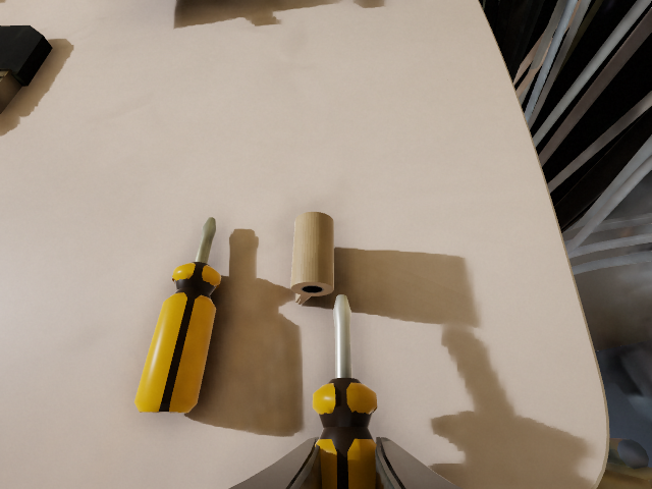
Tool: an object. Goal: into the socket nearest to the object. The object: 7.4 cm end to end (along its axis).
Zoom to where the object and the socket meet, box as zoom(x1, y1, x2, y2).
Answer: zoom(260, 240, 410, 390)
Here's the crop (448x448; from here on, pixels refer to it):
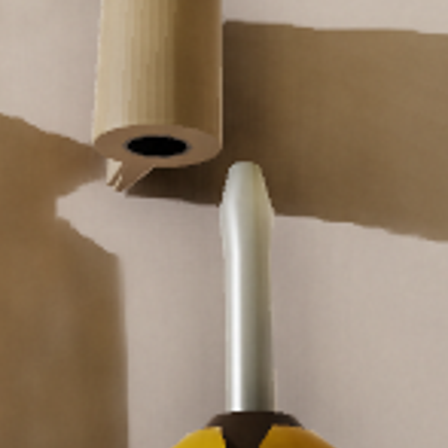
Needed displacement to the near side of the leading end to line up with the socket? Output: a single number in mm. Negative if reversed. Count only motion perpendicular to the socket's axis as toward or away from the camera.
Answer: -0.8
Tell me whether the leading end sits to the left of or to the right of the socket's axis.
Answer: Right
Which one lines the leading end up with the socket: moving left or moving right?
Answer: Left
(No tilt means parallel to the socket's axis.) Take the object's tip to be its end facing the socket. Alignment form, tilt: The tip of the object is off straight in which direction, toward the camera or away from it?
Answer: The tip is off straight by 6.8° away from the camera.
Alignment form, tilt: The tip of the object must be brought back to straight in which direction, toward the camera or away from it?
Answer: The tip must be brought back 6.8° toward the camera.
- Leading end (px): [244, 168]
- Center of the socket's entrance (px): [157, 146]
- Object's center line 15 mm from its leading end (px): [249, 311]
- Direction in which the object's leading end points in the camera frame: [0.00, -0.82, 0.57]
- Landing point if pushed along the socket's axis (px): [244, 145]
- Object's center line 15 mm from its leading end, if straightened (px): [247, 315]
